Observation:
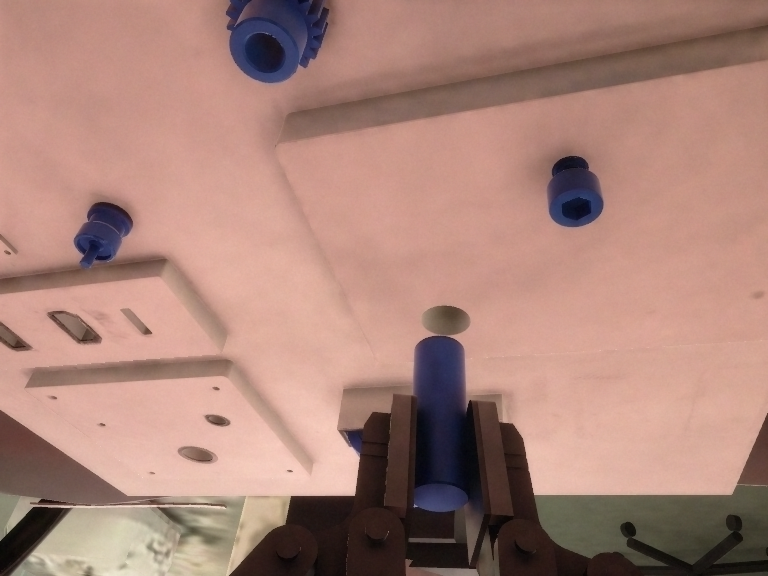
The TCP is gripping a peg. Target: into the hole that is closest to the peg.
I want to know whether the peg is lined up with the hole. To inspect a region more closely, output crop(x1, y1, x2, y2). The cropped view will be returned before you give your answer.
crop(240, 186, 630, 576)
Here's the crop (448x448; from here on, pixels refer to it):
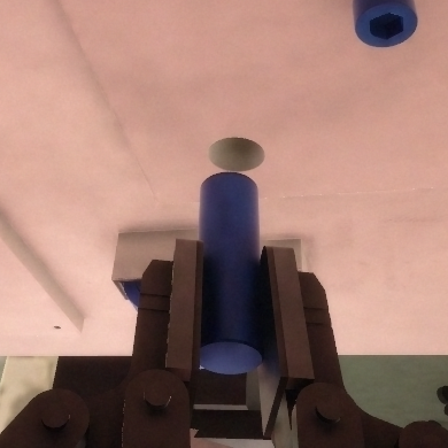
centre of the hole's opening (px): (236, 155)
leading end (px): (229, 189)
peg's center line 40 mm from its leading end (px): (228, 320)
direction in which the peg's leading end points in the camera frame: [0.07, -0.69, 0.72]
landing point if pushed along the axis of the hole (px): (231, 138)
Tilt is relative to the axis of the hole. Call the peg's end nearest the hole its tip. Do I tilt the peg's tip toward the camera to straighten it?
Yes.
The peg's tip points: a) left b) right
a
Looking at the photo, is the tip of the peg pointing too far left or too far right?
It's pointing too far left.
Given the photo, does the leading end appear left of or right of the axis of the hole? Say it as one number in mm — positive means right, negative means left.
-2
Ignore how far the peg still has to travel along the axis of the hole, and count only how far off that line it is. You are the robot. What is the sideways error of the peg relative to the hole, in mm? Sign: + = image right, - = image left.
-2 mm
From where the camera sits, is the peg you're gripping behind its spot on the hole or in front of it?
In front
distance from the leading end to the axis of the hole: 8 mm
